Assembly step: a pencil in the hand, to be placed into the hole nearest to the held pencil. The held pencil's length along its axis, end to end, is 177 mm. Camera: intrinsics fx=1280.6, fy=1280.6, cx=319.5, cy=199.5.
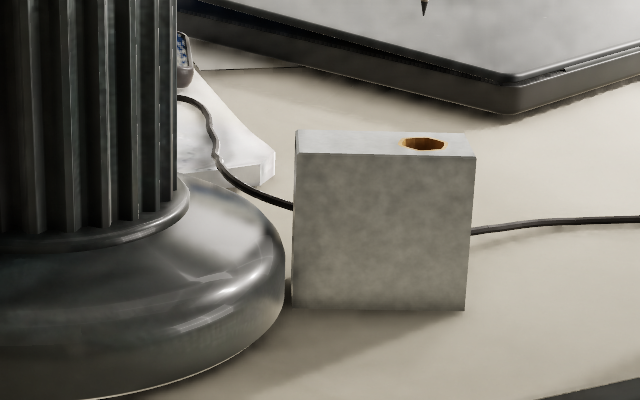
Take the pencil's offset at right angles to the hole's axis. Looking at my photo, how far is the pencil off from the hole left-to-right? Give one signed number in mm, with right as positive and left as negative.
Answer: -2.1 mm
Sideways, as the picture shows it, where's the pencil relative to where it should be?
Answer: Too far left
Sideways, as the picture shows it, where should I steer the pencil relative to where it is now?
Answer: Further right
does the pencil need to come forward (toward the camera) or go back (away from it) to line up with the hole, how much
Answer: back, 7.4 mm
